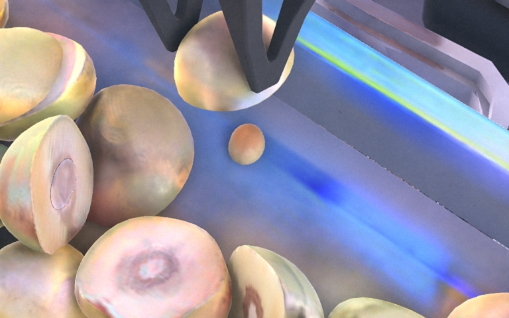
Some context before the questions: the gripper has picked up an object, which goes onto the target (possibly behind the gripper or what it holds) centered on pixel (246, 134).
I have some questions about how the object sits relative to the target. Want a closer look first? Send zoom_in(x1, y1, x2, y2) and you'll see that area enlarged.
zoom_in(140, 0, 350, 210)
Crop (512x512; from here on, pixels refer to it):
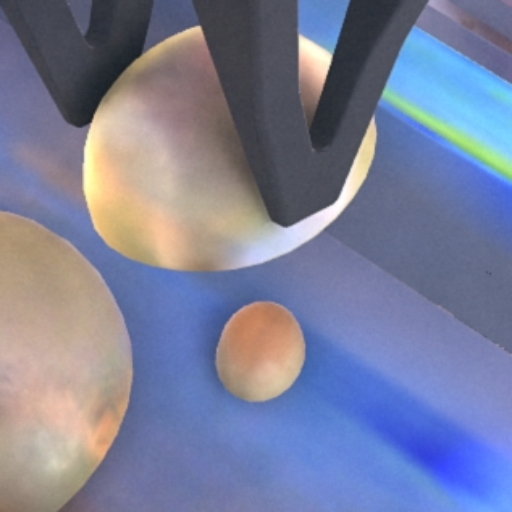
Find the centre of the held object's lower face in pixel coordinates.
(231, 165)
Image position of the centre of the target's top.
(260, 328)
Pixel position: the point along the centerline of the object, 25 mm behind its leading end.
(196, 68)
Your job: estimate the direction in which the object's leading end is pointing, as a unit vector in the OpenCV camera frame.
[0.24, 0.65, 0.72]
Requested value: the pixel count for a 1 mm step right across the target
5.0
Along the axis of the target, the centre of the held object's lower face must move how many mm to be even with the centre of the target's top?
52.3 mm
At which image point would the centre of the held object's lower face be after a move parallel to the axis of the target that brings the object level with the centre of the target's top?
(236, 335)
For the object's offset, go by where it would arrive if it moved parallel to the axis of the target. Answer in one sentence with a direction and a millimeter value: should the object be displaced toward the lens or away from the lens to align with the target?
It should be displaced 1.8 mm away from the lens.
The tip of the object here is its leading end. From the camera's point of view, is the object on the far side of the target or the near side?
The near side
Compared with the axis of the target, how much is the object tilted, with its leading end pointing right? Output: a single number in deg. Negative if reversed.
14
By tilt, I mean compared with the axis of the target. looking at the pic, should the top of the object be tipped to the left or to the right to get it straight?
right
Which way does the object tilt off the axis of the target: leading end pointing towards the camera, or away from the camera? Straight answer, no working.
Towards
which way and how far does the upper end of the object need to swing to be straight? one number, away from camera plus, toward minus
-6°
